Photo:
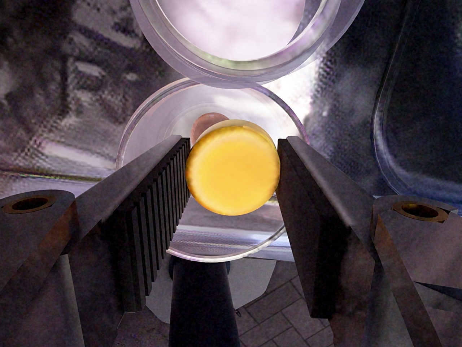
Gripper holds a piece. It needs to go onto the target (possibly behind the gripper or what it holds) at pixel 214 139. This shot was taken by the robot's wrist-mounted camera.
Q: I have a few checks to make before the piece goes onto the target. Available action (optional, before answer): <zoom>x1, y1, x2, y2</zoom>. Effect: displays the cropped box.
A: <zoom>150, 60, 310, 220</zoom>
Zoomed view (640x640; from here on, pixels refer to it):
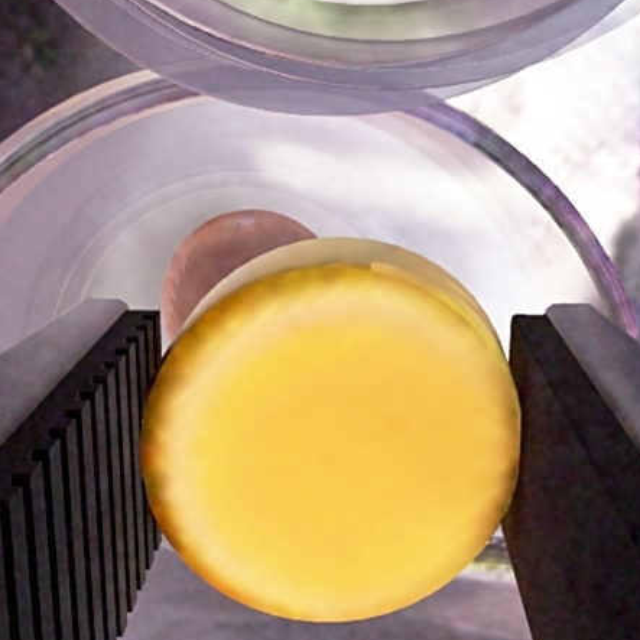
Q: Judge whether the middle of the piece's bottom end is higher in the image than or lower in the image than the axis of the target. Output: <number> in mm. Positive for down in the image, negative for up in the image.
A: -3
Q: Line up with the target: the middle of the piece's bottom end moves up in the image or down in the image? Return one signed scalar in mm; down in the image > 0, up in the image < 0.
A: 3
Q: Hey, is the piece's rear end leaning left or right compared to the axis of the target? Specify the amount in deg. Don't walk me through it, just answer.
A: left, 8°
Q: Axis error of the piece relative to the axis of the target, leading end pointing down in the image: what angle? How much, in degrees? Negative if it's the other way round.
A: 0
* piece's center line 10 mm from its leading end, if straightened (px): (350, 442)
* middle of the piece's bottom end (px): (334, 406)
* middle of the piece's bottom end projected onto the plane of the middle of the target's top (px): (283, 295)
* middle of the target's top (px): (256, 318)
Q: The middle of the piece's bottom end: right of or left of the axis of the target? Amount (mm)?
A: right, 3 mm
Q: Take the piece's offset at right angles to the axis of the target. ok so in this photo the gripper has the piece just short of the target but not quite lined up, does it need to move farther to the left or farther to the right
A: farther to the left
